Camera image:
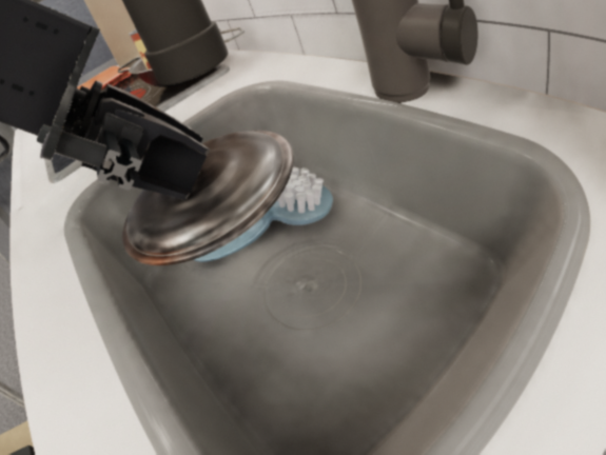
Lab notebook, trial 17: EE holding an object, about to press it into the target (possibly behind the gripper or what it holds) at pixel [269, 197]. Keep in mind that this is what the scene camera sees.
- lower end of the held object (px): (203, 190)
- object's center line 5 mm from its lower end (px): (197, 182)
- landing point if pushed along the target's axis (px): (208, 200)
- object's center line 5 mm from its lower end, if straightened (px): (198, 182)
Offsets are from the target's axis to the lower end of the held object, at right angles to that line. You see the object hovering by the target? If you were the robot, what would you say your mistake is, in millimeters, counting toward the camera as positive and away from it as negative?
-18 mm
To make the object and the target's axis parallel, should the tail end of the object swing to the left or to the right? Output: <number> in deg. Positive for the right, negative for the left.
6
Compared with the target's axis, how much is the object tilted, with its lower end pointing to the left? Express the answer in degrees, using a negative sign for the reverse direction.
-6
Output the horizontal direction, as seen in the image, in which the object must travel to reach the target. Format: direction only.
right
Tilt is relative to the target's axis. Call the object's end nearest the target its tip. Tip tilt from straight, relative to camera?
5° toward the camera.
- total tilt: 8°
